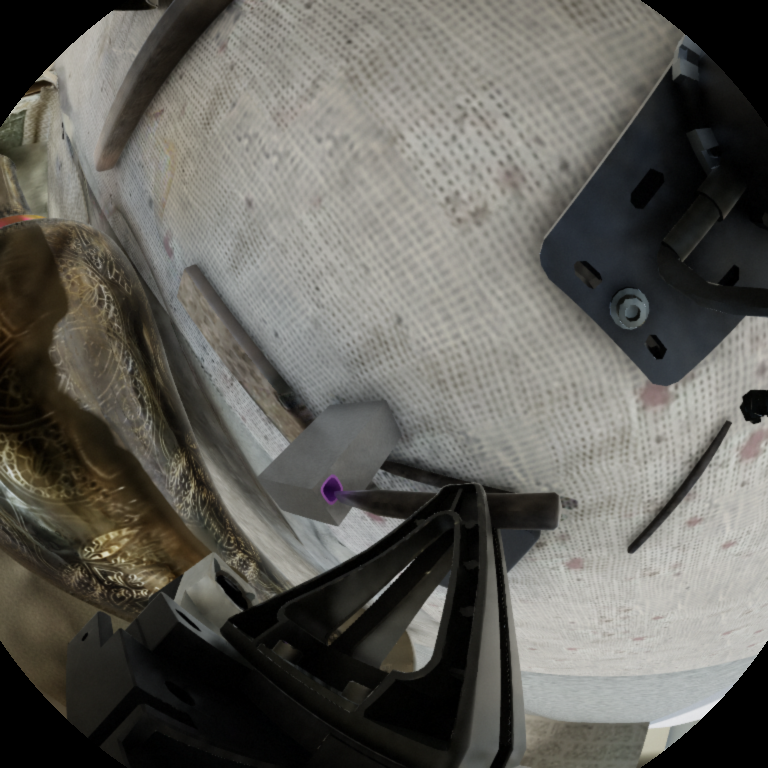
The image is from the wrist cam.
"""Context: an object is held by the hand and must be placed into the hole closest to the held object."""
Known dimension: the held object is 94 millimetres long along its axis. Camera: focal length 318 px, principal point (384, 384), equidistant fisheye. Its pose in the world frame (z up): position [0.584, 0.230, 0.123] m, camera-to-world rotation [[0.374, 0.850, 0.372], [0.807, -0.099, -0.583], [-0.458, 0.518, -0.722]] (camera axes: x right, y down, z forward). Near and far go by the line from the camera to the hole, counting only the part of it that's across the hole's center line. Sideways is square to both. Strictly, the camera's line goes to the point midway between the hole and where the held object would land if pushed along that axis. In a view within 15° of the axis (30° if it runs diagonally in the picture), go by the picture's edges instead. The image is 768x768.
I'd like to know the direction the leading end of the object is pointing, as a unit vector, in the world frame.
[0.15, -0.99, -0.08]
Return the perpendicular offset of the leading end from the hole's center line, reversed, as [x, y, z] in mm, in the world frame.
[-3.3, 0.0, -1.0]
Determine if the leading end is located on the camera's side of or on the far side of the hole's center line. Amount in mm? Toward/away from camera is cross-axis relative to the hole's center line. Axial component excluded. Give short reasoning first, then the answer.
Leading end at (338, 497), hole at (332, 489)
Gap along the axis ≈ 2.7 mm
Pushed straight in, it lands at (334, 496)
Its miss has a component of 3.1 px away from the camera
Scale that way ≈ 1.56 px/mm
Offset = 3.1 / 1.56 = 2.0 mm
Answer: 2.0 mm to the far side
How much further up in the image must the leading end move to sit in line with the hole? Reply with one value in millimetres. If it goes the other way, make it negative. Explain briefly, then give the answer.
Leading end at (338, 497), hole at (332, 489)
Gap along the axis ≈ 2.7 mm
Pushed straight in, it lands at (334, 496)
Its miss has a component of 6.1 px down in the image
Scale that way ≈ 2.17 px/mm
Offset = 6.1 / 2.17 = 2.8 mm
Answer: 2.8
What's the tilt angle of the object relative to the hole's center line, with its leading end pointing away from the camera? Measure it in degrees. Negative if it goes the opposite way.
9
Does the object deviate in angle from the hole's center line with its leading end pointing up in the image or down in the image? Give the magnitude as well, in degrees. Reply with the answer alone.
1° down
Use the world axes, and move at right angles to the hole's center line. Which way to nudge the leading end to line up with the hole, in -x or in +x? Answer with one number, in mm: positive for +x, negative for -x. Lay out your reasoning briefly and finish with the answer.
Move down in the image ≈ -2.8 mm, along [0.60, 0.00, 0.80]
Move away from the camera ≈ -2.0 mm, along [0.80, 0.00, -0.60]
x: -2.8 × 0.6 + -2.0 × 0.8 = -3.3 mm
Answer: -3.3
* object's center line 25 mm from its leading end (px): (376, 502)
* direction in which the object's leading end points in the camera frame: [-0.70, 0.18, 0.69]
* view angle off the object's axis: 37°
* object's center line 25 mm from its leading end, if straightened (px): (383, 504)
